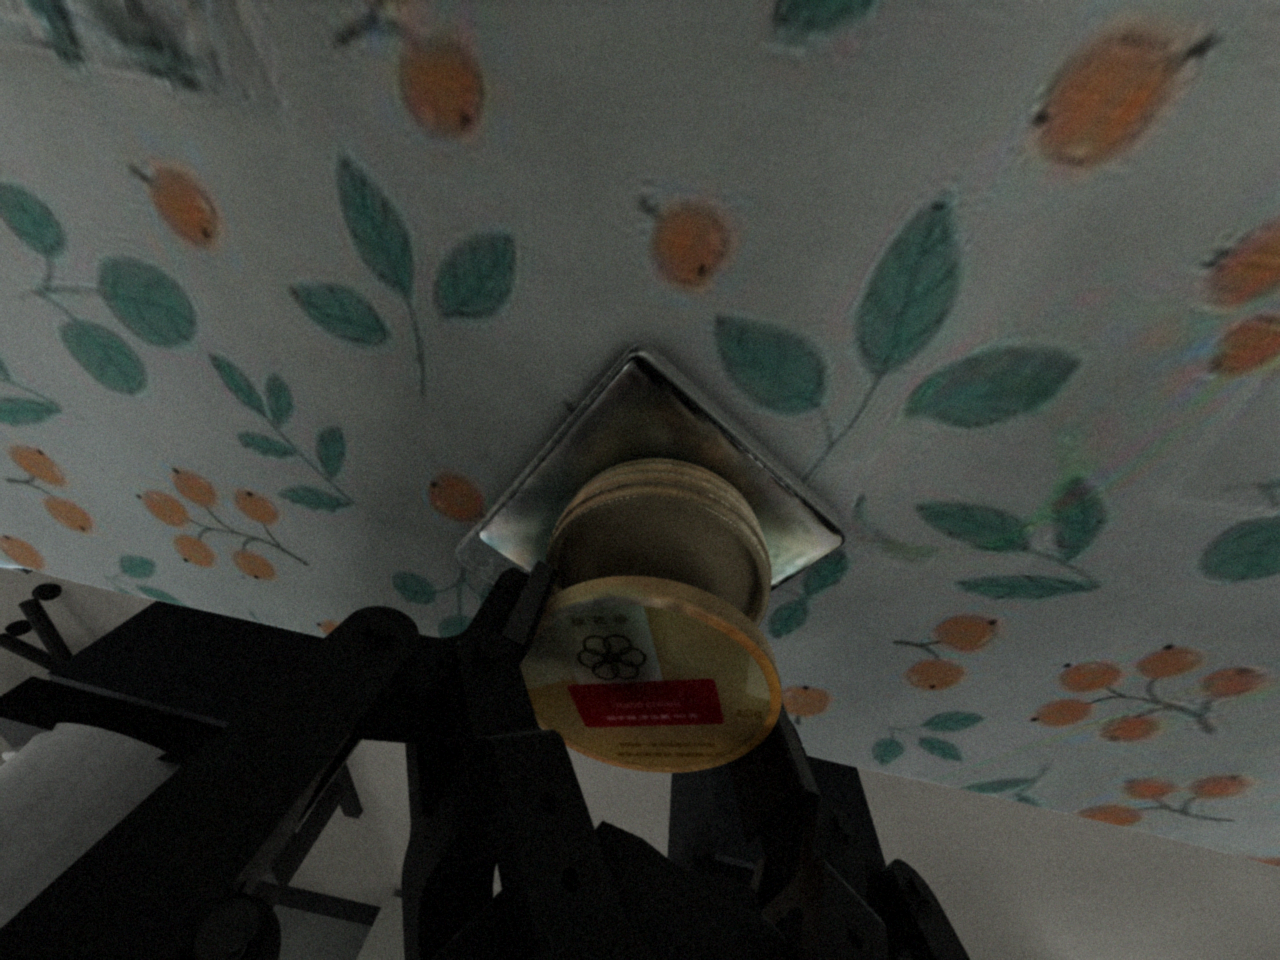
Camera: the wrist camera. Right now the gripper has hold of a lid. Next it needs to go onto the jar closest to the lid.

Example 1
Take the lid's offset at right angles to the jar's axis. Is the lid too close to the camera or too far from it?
Too far

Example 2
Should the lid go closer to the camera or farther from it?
Closer
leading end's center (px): (644,674)
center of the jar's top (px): (654,592)
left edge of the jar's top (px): (543,576)
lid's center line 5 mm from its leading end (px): (642,690)
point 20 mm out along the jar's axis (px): (647,643)
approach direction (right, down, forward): [0.12, -0.48, 0.87]
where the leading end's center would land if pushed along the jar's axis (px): (651,620)
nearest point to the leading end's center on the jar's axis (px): (647,645)
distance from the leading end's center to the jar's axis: 12.5 mm
